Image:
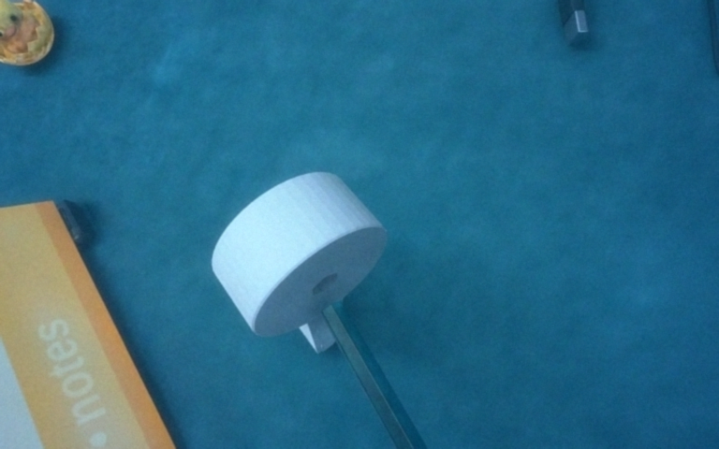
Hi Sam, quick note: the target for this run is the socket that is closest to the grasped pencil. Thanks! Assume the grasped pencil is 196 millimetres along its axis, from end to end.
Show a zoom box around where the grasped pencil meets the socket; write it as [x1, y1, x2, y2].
[240, 269, 420, 449]
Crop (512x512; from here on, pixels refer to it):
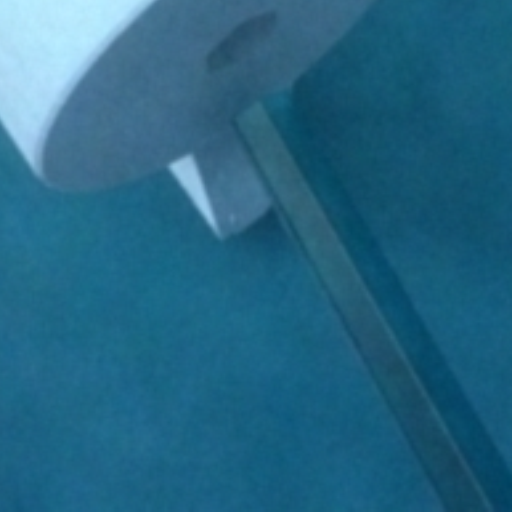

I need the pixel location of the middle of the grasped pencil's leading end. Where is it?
x=259, y=109

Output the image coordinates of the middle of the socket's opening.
x=242, y=41

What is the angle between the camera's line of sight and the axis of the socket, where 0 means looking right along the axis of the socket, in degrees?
71 degrees

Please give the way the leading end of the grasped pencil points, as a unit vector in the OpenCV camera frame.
[-0.50, -0.75, 0.44]

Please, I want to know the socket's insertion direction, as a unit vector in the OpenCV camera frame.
[-0.61, -0.70, 0.37]

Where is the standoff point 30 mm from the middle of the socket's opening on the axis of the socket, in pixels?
x=410, y=258

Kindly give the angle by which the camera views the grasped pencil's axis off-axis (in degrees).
71 degrees

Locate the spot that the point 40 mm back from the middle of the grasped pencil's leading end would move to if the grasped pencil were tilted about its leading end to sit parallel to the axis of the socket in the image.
x=484, y=404

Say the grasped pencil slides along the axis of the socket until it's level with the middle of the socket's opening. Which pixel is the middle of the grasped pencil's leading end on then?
x=233, y=75

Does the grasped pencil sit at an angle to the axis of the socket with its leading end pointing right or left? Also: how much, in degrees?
Right, 7 degrees

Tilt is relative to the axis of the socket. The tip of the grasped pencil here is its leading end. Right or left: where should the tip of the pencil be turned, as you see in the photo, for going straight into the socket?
left

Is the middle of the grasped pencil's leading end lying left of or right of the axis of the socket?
Left

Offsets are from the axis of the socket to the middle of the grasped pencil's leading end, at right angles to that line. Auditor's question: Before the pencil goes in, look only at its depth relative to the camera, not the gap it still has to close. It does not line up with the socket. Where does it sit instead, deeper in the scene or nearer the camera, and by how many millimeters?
Deeper in the scene, 8 mm

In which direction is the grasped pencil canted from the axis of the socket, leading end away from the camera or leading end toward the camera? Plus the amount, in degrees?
Away, 3 degrees

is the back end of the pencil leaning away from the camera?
no
